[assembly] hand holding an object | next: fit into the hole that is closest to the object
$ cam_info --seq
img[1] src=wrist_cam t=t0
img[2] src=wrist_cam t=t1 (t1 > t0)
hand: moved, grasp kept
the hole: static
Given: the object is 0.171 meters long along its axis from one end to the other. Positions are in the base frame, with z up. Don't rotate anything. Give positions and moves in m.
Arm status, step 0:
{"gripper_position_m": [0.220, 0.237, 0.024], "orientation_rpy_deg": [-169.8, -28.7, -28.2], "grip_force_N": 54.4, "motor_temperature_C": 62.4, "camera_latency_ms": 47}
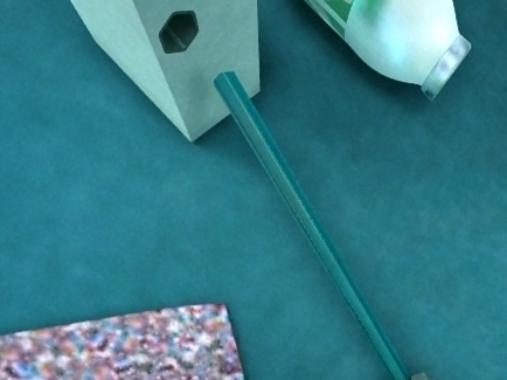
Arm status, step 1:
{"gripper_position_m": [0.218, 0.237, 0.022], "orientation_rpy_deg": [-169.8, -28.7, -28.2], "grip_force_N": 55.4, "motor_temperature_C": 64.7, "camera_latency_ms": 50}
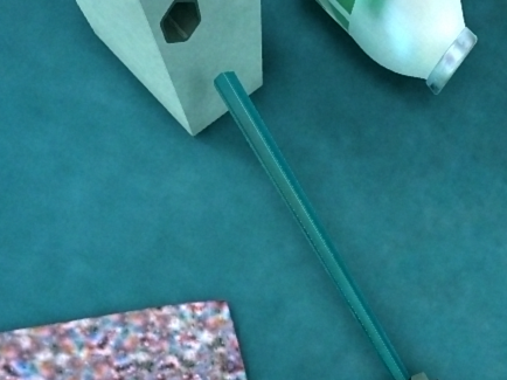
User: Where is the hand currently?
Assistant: [0.218, 0.237, 0.022]
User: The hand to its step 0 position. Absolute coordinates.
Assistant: [0.220, 0.237, 0.024]
